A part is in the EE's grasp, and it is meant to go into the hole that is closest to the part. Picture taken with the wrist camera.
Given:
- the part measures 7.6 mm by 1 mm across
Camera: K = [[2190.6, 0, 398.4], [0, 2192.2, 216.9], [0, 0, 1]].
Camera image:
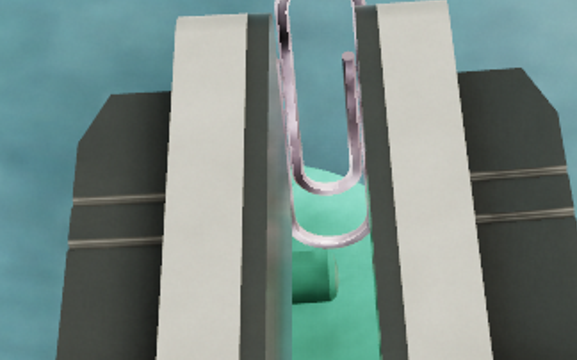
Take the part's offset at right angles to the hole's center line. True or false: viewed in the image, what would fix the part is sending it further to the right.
False

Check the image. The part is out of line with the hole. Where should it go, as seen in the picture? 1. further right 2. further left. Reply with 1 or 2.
2

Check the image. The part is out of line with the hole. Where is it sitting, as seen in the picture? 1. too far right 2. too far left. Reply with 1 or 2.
1

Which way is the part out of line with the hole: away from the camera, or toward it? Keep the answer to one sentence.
It is out of line toward the camera.

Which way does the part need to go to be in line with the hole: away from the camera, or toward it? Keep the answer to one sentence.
It needs to go away from the camera.

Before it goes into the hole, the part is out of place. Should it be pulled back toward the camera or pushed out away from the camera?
Pushed out
